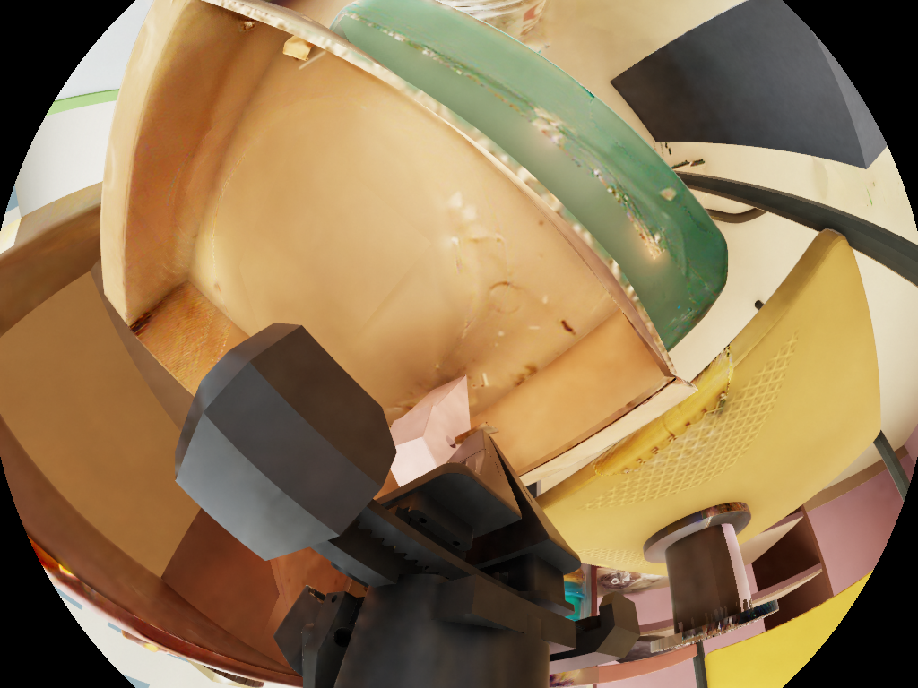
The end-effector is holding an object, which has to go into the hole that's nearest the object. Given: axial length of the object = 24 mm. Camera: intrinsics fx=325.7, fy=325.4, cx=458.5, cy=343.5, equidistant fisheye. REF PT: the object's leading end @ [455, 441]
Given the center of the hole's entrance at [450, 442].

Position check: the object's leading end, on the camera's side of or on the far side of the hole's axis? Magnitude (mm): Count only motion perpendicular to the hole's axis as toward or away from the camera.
Far side, 2.7 mm
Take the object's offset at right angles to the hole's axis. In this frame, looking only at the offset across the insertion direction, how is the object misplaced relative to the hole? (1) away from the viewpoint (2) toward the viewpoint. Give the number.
1
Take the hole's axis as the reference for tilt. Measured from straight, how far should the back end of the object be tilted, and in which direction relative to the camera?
12°, toward the camera
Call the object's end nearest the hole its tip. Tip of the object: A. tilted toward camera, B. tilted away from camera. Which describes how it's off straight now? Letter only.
A
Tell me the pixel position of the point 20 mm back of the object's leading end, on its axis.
[490, 429]
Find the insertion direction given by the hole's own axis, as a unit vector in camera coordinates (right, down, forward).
[-0.80, 0.42, 0.43]
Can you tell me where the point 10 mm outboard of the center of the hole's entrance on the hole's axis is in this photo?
[466, 437]
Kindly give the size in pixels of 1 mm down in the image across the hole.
1.9
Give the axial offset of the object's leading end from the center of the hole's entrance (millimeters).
1.1 mm
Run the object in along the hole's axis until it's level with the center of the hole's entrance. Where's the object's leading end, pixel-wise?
[453, 441]
